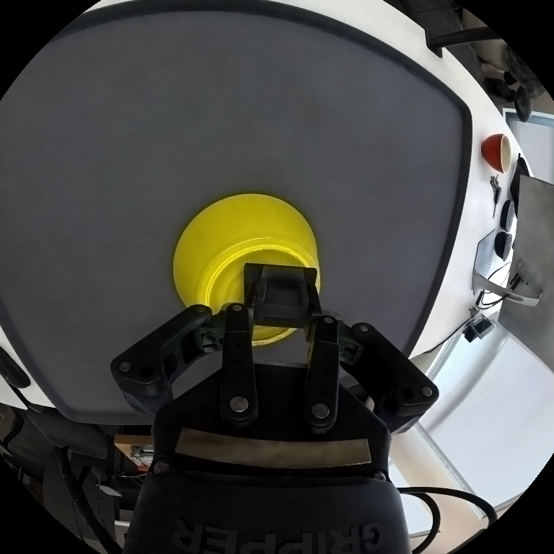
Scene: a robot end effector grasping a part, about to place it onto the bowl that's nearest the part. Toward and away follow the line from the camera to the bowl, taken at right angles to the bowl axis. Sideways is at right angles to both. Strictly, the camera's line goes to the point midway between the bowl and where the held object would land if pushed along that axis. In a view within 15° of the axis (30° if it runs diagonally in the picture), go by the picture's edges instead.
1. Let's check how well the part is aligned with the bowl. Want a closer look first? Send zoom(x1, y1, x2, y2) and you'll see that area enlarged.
zoom(120, 160, 400, 440)
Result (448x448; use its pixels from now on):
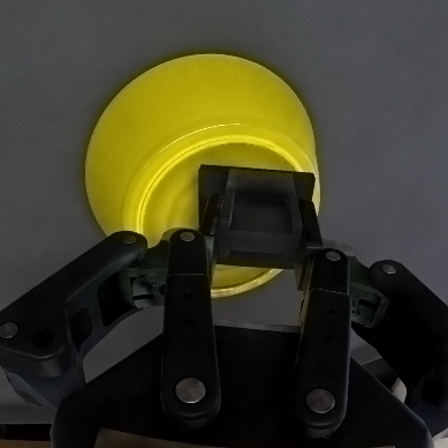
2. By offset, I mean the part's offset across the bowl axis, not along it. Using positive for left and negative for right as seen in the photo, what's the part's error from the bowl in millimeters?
-12.8 mm
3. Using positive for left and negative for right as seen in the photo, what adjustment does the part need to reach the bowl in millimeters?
+12.8 mm
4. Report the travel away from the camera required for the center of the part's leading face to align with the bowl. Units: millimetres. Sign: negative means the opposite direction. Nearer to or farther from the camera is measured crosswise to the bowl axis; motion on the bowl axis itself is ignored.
+4.6
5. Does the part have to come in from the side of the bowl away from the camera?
No
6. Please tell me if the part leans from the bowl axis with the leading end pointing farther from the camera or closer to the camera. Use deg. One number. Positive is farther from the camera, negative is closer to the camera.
+10
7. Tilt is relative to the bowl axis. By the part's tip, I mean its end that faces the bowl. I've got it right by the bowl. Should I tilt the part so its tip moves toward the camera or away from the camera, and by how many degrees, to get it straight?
Tip toward the camera, 10°
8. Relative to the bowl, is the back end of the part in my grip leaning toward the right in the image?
No
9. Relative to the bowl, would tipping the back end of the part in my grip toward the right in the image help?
Yes
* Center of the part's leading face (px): (253, 220)
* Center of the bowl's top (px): (228, 222)
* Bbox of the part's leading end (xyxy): [200, 163, 313, 267]
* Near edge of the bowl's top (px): (179, 137)
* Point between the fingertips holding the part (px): (259, 216)
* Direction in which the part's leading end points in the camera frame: [0.02, -0.42, 0.91]
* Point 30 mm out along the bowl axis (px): (243, 252)
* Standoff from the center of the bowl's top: 15.7 mm
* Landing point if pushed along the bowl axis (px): (244, 206)
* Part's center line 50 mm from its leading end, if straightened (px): (289, 277)
